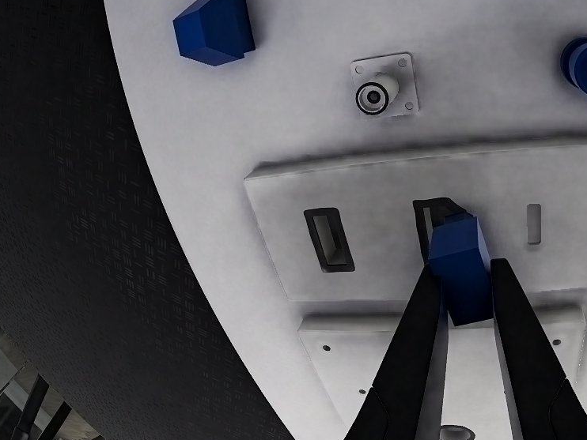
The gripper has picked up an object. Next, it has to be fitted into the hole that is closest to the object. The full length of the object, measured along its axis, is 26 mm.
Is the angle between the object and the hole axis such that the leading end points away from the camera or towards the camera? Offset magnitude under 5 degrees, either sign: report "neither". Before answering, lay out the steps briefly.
Leading end at (466, 237)
20 mm back along its center line: (465, 275)
If it were straight, that would be at (464, 278)
The difference has a component of 3.9 px towards the camera
At about 3.12 px/mm, that's 3.9 / 3.12 = 1.2 mm
Its rear end leans asin(1.2 / 20) = 3° that way, so its leading end points away from the camera
=> neither

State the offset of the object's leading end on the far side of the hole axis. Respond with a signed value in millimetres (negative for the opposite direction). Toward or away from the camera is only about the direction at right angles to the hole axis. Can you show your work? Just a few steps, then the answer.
Leading end at (466, 237), hole at (443, 233)
Gap along the axis ≈ 2.5 mm
Pushed straight in, it lands at (466, 232)
Its miss has a component of 2.9 px towards the camera
Scale that way ≈ 2.82 px/mm
Offset = 2.9 / 2.82 = 1.0 mm
=> -1.0

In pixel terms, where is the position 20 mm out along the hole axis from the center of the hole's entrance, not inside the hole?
(437, 273)

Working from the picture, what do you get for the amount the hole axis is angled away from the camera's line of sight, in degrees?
32 degrees
